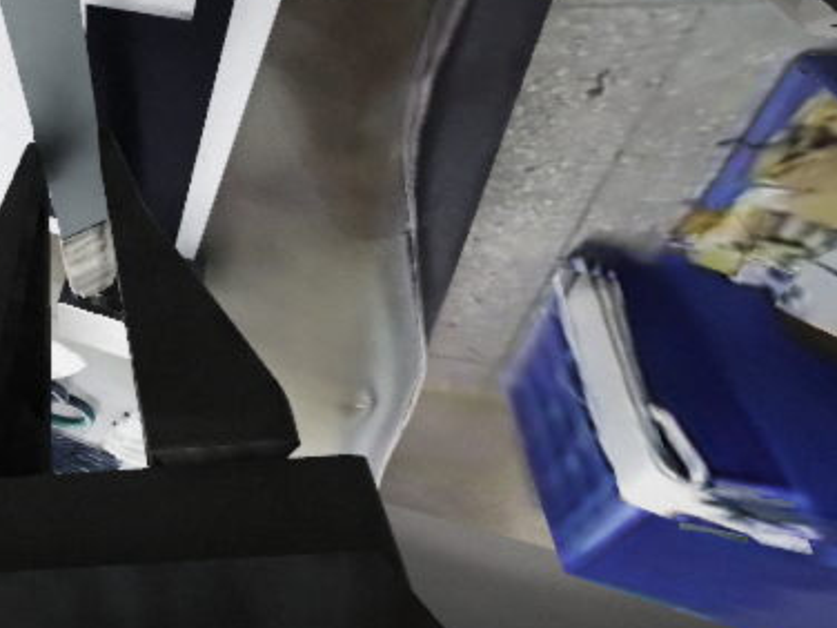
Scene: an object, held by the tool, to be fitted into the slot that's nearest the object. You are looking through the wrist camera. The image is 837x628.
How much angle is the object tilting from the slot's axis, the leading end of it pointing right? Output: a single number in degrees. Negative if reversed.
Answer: 7

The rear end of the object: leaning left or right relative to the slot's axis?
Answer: left

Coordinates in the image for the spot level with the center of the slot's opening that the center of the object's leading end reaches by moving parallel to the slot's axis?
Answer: [97, 300]

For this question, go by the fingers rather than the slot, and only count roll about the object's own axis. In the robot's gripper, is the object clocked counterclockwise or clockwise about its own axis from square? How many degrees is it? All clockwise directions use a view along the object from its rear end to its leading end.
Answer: counterclockwise, 21°

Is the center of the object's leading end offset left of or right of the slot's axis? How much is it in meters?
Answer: left, 0.0020 m

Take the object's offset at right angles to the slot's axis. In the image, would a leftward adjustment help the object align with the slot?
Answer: No

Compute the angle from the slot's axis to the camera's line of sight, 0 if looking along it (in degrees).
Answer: 24°

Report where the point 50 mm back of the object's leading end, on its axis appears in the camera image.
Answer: [83, 217]

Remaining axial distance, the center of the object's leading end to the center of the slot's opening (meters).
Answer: 0.0091 m

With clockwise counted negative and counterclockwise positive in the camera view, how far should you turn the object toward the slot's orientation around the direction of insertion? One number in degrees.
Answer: -40°

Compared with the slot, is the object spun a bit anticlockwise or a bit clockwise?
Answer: anticlockwise

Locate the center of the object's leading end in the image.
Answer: [97, 289]

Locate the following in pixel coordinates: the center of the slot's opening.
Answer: [102, 301]
